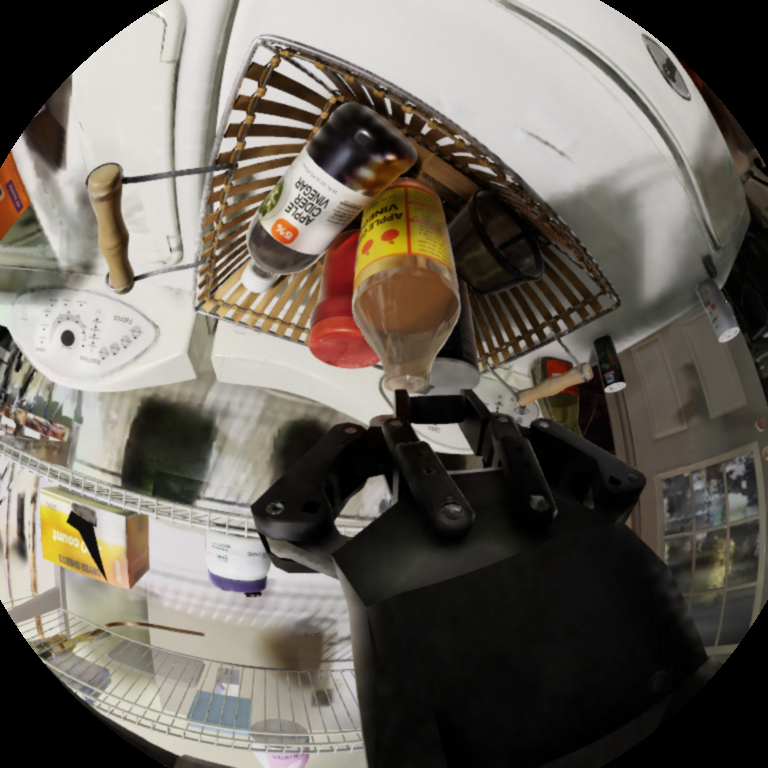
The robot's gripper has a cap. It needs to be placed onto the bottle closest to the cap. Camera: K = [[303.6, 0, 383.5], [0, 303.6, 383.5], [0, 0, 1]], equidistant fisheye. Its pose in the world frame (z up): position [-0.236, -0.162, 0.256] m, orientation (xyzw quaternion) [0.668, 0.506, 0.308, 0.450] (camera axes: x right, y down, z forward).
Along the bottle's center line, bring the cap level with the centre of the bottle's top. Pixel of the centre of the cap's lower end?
x=435, y=381

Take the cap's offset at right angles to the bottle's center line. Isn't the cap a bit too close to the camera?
Yes

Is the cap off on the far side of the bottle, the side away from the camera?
No

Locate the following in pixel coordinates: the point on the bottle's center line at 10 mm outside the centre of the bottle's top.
x=407, y=402

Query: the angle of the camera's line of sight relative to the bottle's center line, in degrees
66 deg

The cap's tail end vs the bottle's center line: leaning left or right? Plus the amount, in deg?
right, 1 deg

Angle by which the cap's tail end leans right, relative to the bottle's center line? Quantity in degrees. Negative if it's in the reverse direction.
1

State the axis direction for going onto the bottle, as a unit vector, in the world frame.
[0.00, 0.00, -1.00]

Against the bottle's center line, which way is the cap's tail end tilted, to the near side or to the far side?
far side

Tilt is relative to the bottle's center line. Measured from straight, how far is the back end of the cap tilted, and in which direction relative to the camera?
20°, away from the camera

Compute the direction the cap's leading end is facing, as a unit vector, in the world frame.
[-0.34, 0.04, -0.94]

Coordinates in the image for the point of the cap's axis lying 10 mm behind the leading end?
x=436, y=415

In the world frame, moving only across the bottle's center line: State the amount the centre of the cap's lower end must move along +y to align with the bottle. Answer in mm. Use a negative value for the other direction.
-16.1

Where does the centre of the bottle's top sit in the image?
x=407, y=385

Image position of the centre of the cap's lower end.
x=436, y=396

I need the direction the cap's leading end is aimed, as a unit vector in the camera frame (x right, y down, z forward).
[-0.02, -1.00, 0.07]
